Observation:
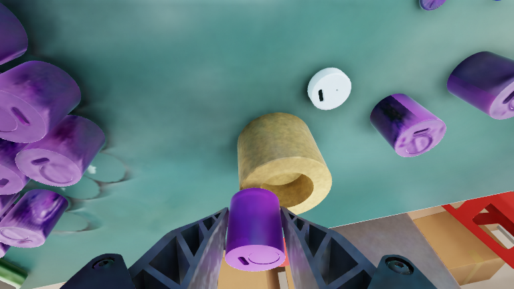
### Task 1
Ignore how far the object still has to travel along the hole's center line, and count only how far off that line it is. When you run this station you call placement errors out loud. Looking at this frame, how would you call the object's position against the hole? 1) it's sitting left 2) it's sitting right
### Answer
1

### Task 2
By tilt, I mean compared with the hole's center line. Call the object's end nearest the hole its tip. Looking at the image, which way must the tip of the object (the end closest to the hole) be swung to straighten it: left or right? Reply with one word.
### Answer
left

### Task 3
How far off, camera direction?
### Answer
2 mm too far from the camera.

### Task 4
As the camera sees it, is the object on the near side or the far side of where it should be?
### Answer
the far side

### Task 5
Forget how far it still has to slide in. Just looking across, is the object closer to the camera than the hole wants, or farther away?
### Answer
farther away
